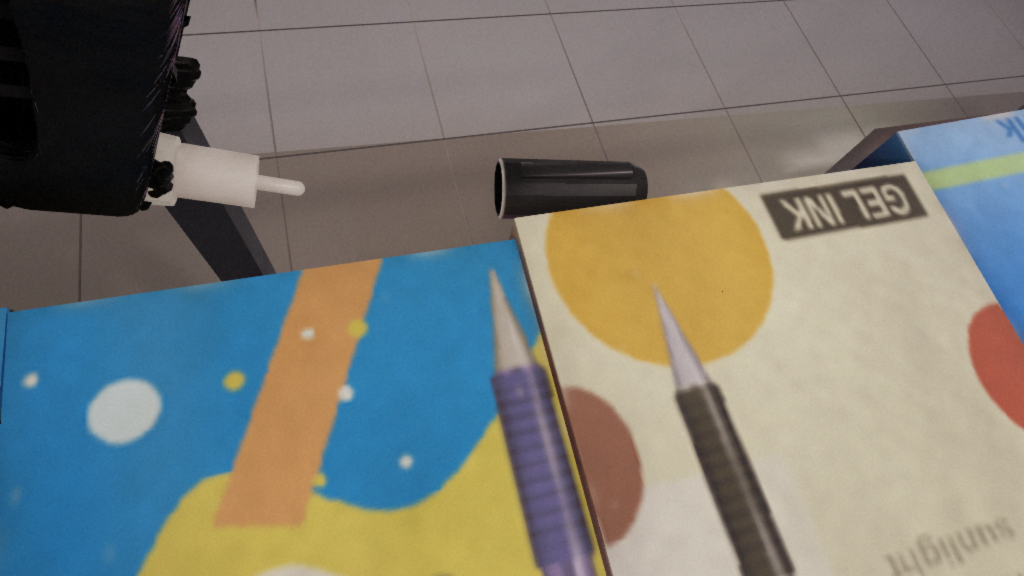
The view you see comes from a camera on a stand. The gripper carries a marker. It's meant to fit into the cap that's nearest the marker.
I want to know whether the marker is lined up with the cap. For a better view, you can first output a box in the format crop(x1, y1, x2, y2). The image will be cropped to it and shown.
crop(200, 0, 670, 470)
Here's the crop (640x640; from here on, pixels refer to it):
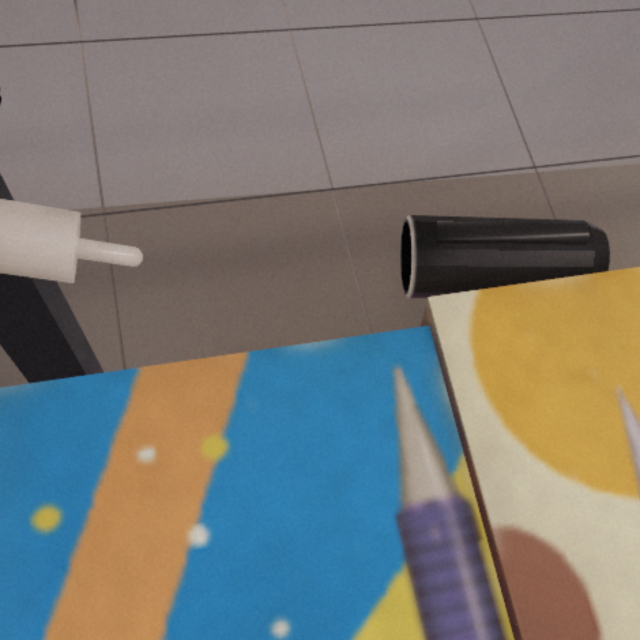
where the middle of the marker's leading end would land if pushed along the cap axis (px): [417, 260]
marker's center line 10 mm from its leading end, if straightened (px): [44, 257]
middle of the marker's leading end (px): [142, 258]
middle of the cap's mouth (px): [406, 256]
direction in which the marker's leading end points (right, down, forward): [0.92, 0.10, 0.38]
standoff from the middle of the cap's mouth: 30.2 mm
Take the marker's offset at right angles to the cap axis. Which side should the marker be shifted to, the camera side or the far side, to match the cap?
The far side, 8.5 mm.
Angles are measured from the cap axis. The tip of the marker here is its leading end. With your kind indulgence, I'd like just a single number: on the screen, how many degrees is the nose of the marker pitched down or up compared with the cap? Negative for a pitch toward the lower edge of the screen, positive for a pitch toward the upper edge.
-9°
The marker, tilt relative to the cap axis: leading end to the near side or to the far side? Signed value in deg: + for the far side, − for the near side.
12
